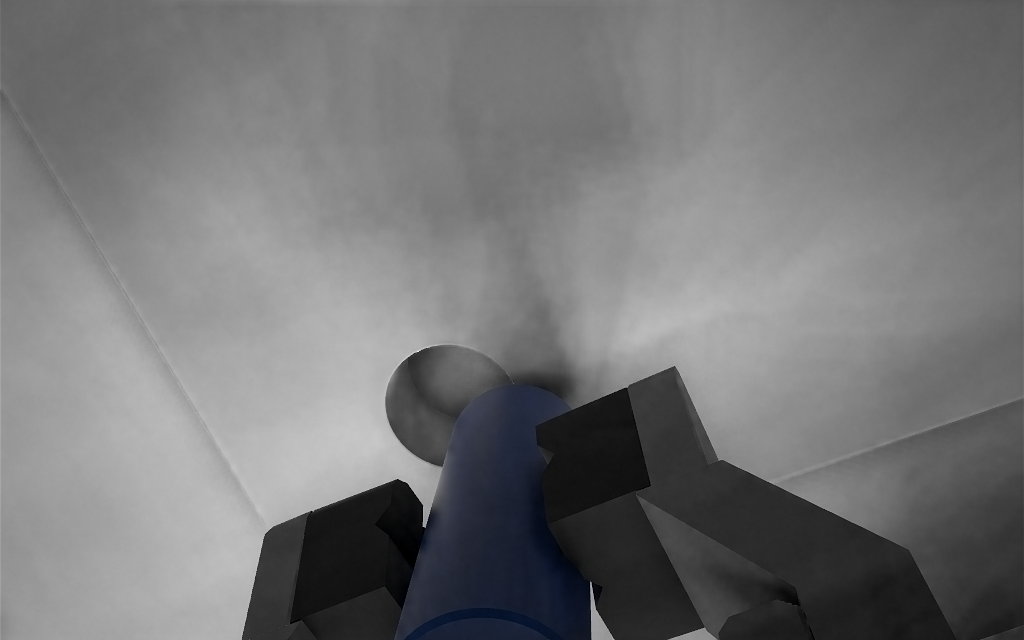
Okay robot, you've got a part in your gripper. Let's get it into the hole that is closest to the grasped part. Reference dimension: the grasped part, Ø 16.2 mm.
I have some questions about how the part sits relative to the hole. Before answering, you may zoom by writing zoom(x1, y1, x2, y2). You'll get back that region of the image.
zoom(360, 160, 840, 640)
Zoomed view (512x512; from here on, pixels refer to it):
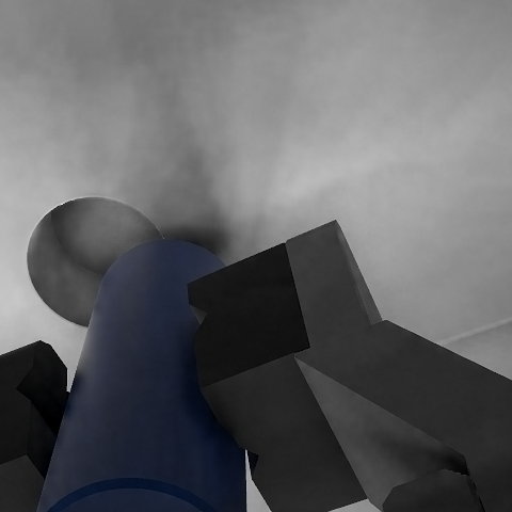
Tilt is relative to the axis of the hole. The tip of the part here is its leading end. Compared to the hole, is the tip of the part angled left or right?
Left.
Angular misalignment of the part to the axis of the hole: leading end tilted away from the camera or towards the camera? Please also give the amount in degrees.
5° away
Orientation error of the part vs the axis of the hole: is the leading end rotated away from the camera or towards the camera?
away
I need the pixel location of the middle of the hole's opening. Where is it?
(98, 264)
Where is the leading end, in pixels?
(169, 306)
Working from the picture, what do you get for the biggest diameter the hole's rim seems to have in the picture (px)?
144
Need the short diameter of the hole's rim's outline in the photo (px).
128
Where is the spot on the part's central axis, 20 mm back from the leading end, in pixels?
(158, 390)
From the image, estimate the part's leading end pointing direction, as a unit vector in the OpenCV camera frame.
[0.06, -0.29, 0.95]
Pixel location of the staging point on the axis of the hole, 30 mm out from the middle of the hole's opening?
(45, 405)
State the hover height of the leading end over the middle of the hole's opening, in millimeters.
5.5
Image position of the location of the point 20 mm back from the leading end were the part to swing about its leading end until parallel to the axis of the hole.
(147, 403)
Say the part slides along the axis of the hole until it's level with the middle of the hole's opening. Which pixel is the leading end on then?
(174, 283)
